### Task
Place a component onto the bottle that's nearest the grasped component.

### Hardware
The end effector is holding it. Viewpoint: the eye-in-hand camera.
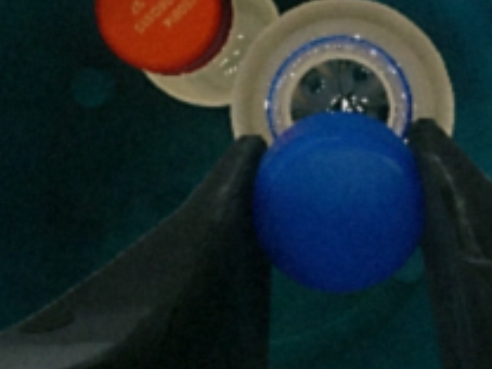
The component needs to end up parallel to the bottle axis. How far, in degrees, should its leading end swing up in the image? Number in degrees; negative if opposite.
-13

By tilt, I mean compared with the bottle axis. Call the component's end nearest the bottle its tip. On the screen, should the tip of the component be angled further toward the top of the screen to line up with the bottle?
No

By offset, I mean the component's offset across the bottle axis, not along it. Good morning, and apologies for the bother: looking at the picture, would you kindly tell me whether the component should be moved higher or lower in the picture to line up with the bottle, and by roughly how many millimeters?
Higher, by 15.4 mm
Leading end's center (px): (338, 191)
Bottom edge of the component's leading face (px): (338, 266)
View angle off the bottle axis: 1°
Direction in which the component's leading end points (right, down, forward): [-0.04, -0.27, 0.96]
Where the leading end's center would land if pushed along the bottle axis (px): (339, 187)
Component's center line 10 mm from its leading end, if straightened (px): (337, 197)
